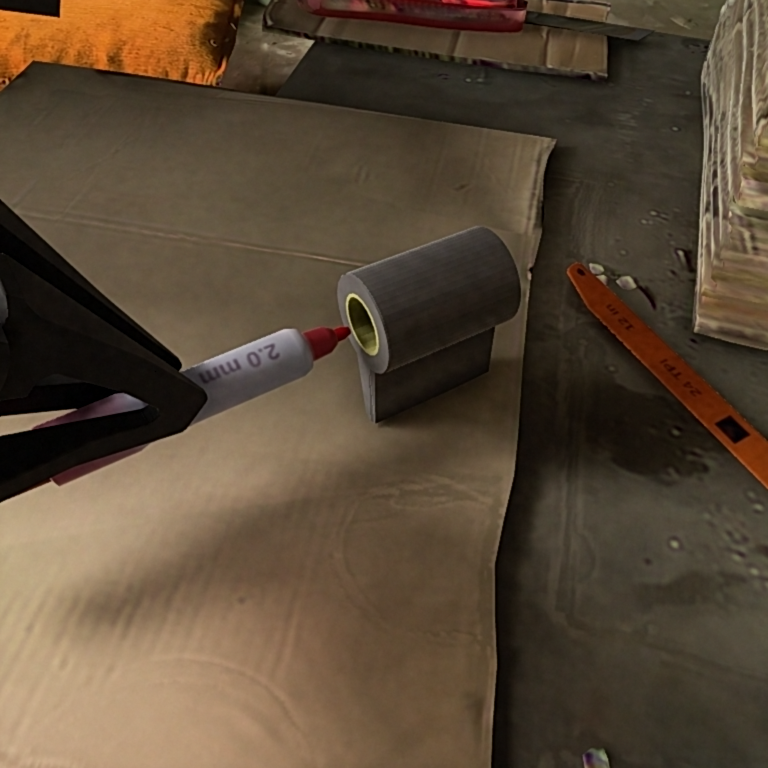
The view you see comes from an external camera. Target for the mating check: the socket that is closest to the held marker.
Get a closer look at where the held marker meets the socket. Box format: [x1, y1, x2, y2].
[160, 240, 420, 500]
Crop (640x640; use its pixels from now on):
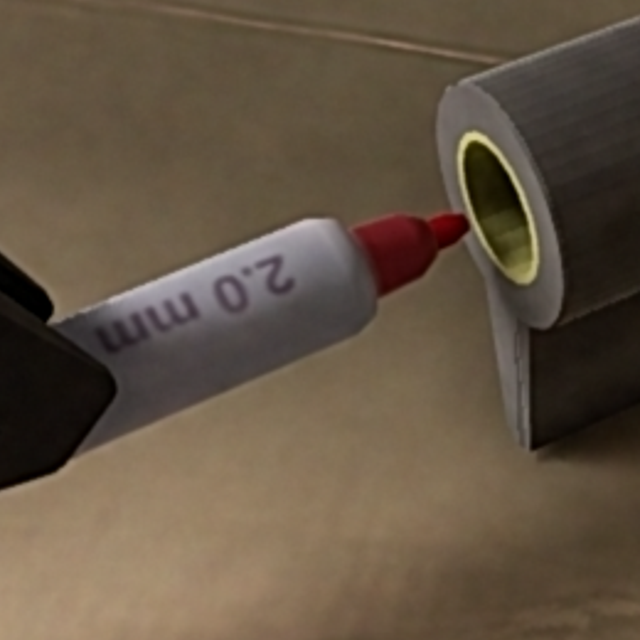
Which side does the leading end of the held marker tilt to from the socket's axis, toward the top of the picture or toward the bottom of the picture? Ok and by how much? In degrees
Up, 1.2°
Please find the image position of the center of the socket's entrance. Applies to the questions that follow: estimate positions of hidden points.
(497, 208)
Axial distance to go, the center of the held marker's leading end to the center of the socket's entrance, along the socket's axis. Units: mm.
1.6 mm
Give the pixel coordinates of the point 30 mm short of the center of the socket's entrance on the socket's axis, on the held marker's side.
(280, 293)
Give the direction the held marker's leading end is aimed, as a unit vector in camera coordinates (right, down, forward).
[0.86, -0.39, 0.34]
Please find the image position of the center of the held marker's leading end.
(468, 220)
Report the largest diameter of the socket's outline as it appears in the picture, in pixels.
144 px
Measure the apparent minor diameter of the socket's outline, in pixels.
50 px
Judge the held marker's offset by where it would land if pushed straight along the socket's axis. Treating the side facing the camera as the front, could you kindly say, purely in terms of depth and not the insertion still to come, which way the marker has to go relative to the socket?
Toward the front
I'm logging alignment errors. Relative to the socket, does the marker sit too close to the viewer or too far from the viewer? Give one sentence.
It sits too far from the viewer.
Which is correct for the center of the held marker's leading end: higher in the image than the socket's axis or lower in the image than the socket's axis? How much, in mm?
Lower, 0.1 mm
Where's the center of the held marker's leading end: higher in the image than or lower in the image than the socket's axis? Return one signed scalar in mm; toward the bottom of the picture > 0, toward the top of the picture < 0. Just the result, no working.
0.1
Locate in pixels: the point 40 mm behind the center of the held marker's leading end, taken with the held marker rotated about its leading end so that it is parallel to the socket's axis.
(182, 333)
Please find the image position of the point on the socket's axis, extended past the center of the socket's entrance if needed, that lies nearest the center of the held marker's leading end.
(486, 213)
